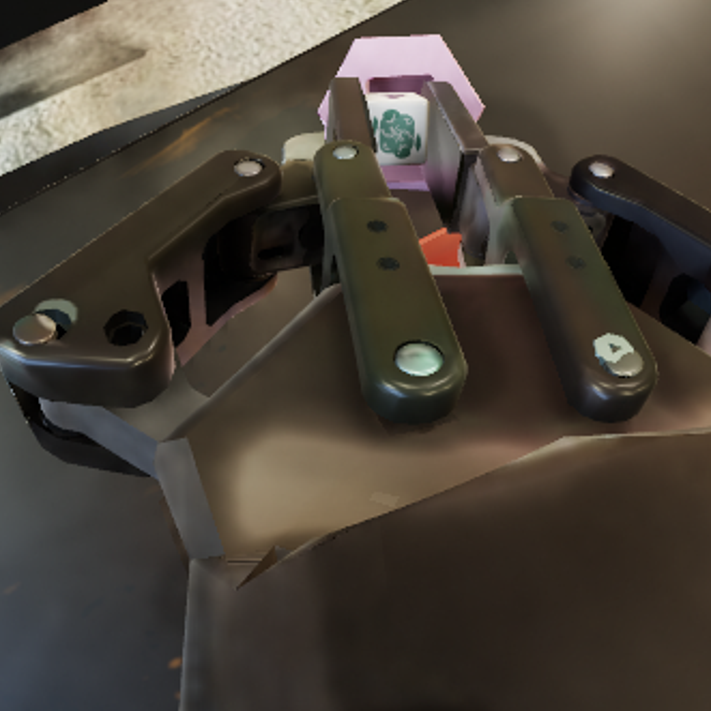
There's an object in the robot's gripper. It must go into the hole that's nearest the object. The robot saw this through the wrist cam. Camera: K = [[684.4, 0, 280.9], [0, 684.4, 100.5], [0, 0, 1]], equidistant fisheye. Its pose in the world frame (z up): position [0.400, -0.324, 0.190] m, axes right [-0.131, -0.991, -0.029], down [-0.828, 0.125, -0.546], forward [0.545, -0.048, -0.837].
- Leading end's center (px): [385, 123]
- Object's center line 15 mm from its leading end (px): [395, 133]
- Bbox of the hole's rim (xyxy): [365, 73, 435, 145]
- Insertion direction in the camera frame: [0.21, -0.03, 0.98]
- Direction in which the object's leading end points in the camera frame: [-0.01, -0.13, 0.99]
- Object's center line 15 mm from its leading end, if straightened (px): [381, 126]
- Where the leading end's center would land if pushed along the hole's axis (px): [386, 122]
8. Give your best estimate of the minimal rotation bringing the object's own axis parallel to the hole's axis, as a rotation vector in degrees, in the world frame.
[-9, 7, -8]
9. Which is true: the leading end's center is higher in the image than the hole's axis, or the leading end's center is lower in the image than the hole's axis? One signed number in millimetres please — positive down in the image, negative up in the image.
3.3
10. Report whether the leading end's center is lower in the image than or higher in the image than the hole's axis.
Lower
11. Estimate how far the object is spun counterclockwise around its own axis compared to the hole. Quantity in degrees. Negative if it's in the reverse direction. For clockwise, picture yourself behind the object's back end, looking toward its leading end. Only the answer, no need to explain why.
-3
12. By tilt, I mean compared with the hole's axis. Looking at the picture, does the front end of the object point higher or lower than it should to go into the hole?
higher
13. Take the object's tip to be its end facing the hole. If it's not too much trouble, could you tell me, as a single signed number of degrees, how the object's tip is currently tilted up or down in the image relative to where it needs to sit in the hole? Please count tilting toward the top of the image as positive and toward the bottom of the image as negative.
+6°
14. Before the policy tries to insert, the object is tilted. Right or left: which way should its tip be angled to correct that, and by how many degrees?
Right, 13 degrees
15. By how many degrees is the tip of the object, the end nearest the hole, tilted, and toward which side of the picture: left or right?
13° to the left
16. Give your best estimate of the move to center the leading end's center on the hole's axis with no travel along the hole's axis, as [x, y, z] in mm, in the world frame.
[1.8, -3.9, 2.4]
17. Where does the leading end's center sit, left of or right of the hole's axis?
Left
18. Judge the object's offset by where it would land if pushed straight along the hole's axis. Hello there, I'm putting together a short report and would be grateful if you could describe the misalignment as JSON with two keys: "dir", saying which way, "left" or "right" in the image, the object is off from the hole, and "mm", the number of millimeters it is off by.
{"dir": "left", "mm": 3.7}
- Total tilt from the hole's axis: 14°
